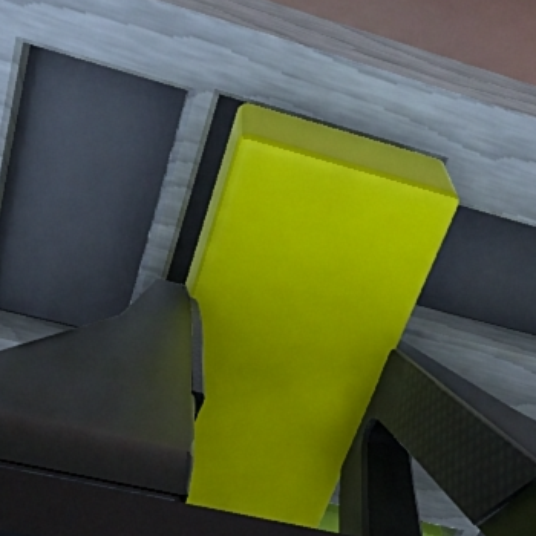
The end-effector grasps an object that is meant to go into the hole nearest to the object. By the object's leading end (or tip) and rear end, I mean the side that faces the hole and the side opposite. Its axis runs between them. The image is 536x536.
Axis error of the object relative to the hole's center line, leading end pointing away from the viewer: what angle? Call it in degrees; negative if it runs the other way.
0.9
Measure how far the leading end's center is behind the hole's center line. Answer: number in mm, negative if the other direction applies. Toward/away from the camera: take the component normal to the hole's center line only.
-2
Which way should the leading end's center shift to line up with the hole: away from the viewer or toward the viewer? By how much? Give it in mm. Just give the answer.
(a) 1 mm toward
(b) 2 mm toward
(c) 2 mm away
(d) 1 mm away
c
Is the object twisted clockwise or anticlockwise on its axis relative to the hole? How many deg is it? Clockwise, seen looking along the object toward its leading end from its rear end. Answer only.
Clockwise, 0.1 deg
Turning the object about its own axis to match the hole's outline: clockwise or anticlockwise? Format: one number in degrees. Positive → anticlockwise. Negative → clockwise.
0.1
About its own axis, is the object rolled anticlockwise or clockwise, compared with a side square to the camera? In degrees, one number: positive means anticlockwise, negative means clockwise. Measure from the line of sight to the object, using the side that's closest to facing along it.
-20.0
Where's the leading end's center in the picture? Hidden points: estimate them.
(280, 310)
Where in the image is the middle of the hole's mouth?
(267, 313)
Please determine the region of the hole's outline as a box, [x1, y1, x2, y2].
[115, 91, 445, 485]
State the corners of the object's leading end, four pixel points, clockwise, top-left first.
(240, 97), (445, 158), (312, 479), (137, 442)
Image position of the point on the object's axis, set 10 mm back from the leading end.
(282, 348)
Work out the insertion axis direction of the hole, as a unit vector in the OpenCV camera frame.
[-0.07, -0.53, 0.85]
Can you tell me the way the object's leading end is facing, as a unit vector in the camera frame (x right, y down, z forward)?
[-0.08, -0.51, 0.86]
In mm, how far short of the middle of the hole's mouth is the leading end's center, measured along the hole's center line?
3 mm
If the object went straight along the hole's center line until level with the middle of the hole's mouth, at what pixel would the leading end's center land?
(280, 301)
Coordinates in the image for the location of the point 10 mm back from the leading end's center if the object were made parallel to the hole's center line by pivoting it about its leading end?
(282, 349)
